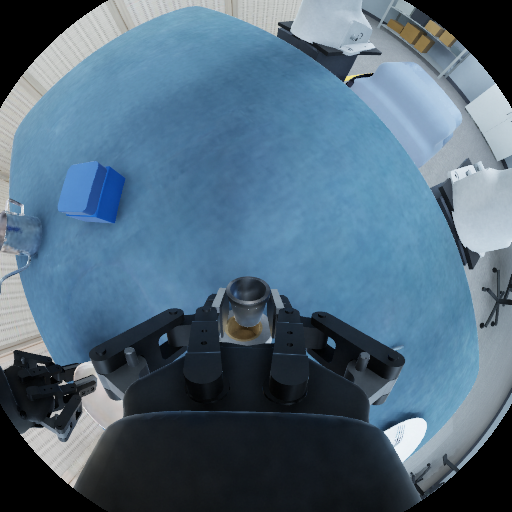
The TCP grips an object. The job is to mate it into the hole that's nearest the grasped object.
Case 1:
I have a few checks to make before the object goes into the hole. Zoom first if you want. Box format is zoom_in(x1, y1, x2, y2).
zoom_in(190, 280, 290, 380)
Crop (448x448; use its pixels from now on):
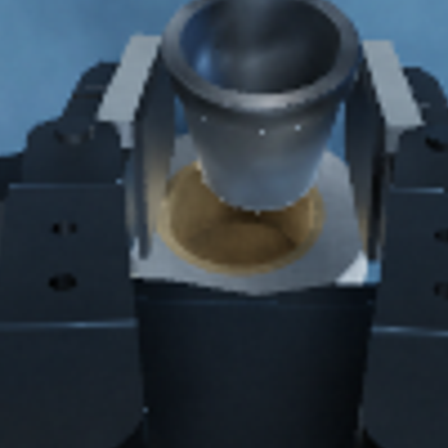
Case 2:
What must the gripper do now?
Tilt the object's tail end 3° to the far side, pivoting on its leading end. Shift the object 4 mm left. Then guide it straight in.
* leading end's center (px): (259, 171)
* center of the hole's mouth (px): (239, 210)
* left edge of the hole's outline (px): (165, 209)
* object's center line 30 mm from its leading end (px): (261, 45)
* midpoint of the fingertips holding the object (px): (260, 105)
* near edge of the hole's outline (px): (238, 267)
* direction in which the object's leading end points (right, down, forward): [-0.03, 0.87, 0.50]
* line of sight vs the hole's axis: 43°
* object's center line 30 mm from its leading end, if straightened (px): (261, 39)
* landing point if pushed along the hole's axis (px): (258, 211)
